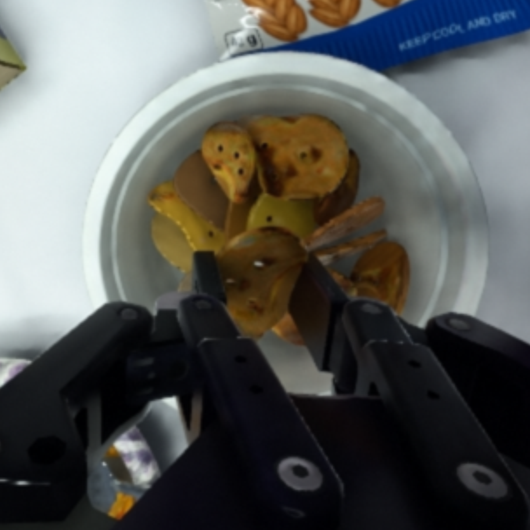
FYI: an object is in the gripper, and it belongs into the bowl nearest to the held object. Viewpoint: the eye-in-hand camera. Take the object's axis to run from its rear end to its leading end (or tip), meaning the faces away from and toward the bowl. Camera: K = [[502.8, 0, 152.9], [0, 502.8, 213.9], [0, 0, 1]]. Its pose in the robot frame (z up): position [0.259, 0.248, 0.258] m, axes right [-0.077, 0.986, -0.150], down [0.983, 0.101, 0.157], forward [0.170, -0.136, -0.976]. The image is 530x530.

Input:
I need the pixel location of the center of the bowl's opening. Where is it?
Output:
(272, 257)

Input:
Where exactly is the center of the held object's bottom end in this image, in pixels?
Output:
(249, 281)

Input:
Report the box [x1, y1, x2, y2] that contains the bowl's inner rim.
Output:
[98, 73, 466, 423]

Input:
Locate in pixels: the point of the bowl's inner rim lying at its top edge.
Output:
(280, 72)

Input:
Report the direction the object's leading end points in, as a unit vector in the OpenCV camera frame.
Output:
[0.13, -0.68, 0.72]

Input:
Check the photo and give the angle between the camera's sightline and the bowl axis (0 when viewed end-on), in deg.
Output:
15°

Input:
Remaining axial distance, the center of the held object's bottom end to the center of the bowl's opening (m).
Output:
Can't tell exactly from nearly end-on: about 0.0250 to 0.0470 m. A side view would help.

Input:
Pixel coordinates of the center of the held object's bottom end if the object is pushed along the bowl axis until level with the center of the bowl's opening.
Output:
(246, 260)

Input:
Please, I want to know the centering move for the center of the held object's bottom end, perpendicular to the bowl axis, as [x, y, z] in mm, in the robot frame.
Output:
[-2.3, 9.9, 0.0]

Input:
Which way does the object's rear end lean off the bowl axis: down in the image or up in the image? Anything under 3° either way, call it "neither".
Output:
Down

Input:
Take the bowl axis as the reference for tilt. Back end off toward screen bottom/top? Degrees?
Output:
Toward screen bottom, 34°

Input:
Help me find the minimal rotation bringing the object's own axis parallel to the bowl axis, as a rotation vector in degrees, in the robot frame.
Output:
[3, -34, 0]

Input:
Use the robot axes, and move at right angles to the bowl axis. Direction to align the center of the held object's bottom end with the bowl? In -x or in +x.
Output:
-x

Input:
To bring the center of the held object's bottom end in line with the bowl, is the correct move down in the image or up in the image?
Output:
Up

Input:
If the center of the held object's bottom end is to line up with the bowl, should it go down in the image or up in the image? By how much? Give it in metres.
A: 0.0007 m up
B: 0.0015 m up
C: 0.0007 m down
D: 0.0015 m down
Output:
B

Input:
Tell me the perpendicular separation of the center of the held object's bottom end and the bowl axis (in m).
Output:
0.0101 m
